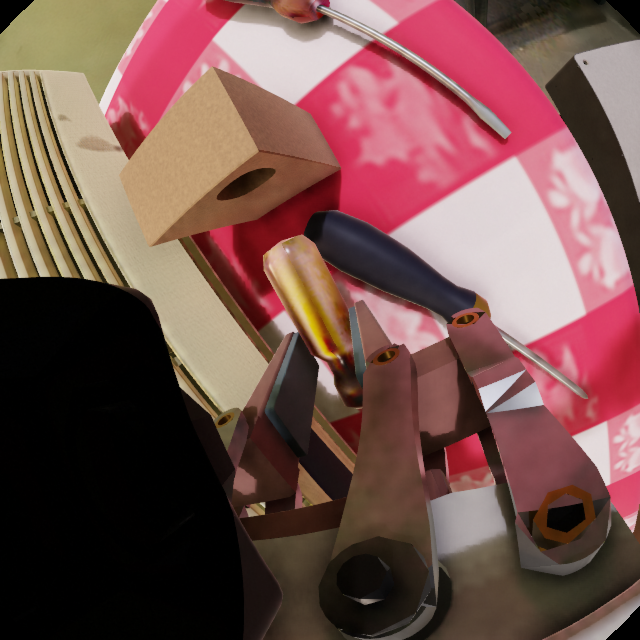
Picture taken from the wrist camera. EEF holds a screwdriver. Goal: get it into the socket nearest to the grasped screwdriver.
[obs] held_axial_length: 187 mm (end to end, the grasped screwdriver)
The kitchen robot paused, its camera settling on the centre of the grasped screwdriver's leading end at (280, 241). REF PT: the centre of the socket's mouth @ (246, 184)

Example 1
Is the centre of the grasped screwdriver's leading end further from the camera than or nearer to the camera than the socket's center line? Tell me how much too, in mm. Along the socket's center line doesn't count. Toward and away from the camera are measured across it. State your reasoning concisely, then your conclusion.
Leading end at (280, 241), socket at (246, 184)
Gap along the axis ≈ 25.4 mm
Pushed straight in, it lands at (254, 189)
Its miss has a component of 8.5 px further from the camera
Scale that way ≈ 0.66 px/mm
Offset = 8.5 / 0.66 = 12.9 mm
So: further, 12.9 mm

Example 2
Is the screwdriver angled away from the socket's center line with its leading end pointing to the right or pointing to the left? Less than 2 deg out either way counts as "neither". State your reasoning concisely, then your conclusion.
Leading end at (280, 241)
50 mm back along its center line: (335, 341)
If it were straight, that would be at (333, 342)
The difference has a component of 2.1 px to the right
At about 2.24 px/mm, that's 2.1 / 2.24 = 0.9 mm
Its tail end leans asin(0.9 / 50) = 1° that way, so its leading end points to the left
So: neither

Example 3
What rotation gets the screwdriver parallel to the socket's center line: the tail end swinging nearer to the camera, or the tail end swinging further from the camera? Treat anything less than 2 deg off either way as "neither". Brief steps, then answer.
If it were straight, the screwdriver would be seen about 86° from end-on
It's seen about 85° from end-on
Its tail end leans 86 - 85 = 1° nearer to the camera, so its leading end points further from the camera
So: neither

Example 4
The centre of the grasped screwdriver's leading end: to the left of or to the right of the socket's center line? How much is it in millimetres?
right, 1.8 mm

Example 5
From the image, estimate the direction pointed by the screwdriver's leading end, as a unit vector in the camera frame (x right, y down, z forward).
[-0.47, -0.86, -0.20]

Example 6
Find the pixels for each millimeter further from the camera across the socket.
0.7

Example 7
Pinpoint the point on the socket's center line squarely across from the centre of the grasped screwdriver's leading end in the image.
(275, 240)
